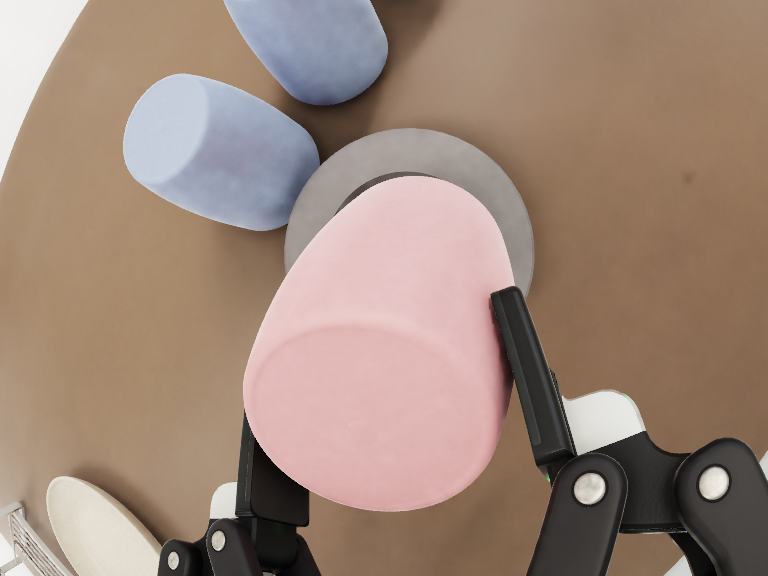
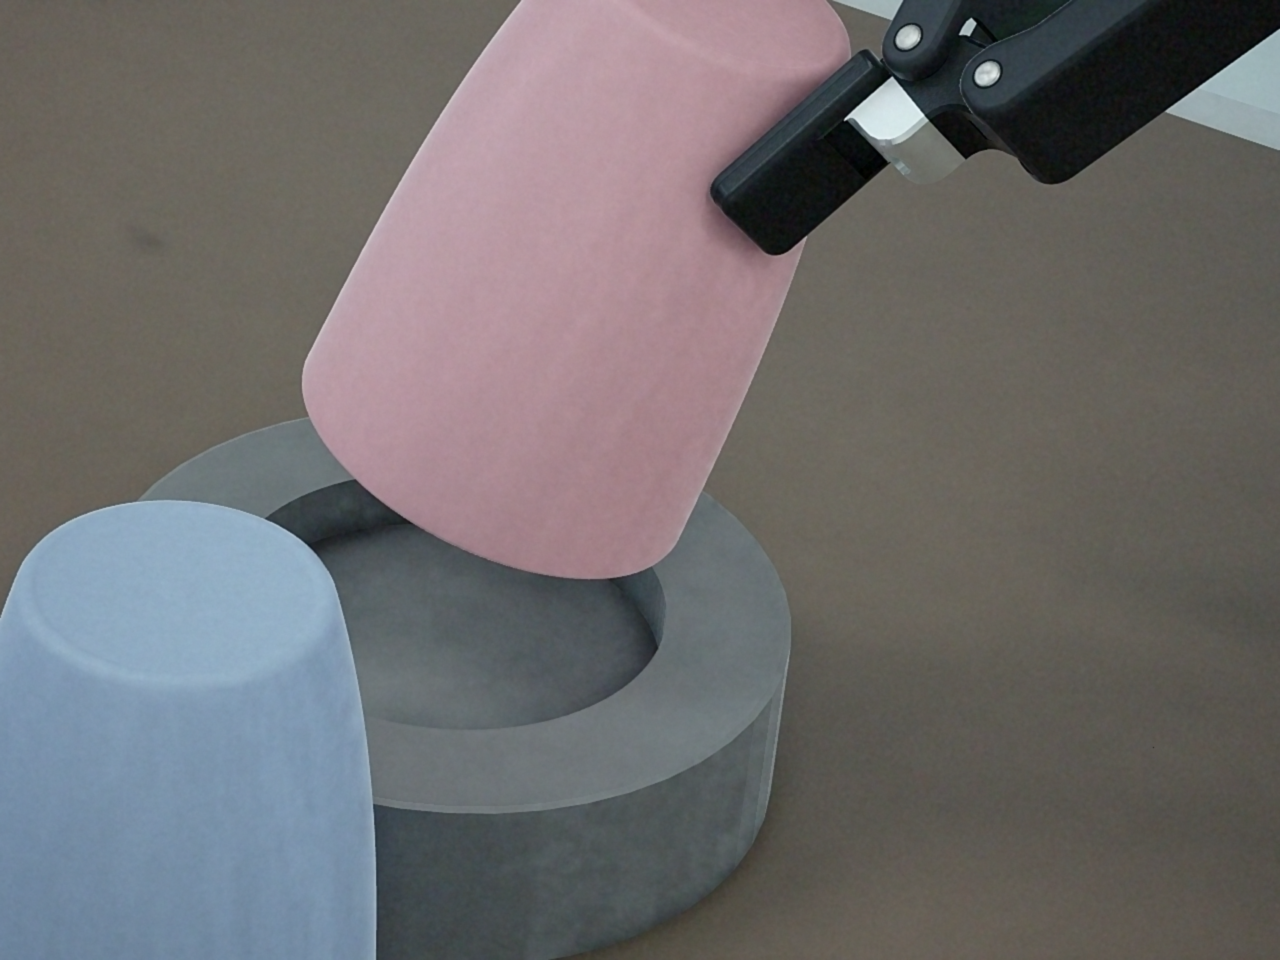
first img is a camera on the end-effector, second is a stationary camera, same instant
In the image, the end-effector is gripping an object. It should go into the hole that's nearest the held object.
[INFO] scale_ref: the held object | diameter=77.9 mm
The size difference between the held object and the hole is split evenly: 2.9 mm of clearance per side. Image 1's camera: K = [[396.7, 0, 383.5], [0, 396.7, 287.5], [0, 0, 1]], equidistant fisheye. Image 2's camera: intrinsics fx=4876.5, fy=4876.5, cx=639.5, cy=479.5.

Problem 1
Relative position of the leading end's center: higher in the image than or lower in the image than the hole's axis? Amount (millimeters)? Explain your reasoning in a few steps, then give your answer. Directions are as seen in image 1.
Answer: Leading end at [416, 266], hole at [404, 252]
Gap along the axis ≈ 28.0 mm
Pushed straight in, it lands at [421, 266]
Its miss has a component of 14.1 px toward the bottom of the picture
Scale that way ≈ 1.99 px/mm
Offset = 14.1 / 1.99 = 7.1 mm
Final answer: 7.1 mm lower

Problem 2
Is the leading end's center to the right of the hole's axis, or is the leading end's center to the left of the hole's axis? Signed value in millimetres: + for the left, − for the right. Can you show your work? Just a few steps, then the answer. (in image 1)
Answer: Leading end at [416, 266], hole at [404, 252]
Gap along the axis ≈ 28.0 mm
Pushed straight in, it lands at [421, 266]
Its miss has a component of 17.8 px to the right
Scale that way ≈ 1.98 px/mm
Offset = 17.8 / 1.98 = 9.0 mm
Final answer: -9.0

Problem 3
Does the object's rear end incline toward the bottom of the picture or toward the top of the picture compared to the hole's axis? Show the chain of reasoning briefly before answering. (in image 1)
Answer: Leading end at [416, 266]
50 mm back along its center line: [400, 316]
If it were straight, that would be at [399, 266]
The difference has a component of 50.3 px toward the bottom of the picture
At about 3.23 px/mm, that's 50.3 / 3.23 = 15.6 mm
Its rear end leans asin(15.6 / 50) = 18° that way, so its leading end points toward the top of the picture
Final answer: Down
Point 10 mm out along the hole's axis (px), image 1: [401, 252]
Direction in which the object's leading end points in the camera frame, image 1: [0.17, -0.36, 0.92]
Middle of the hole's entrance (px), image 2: [447, 596]
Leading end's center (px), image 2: [492, 448]
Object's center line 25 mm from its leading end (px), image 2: [544, 343]
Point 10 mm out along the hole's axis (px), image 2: [451, 553]
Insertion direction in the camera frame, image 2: [-0.10, 0.82, 0.56]
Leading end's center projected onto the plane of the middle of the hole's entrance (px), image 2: [481, 569]

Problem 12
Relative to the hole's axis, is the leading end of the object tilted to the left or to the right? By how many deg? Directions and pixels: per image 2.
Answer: 18 deg left
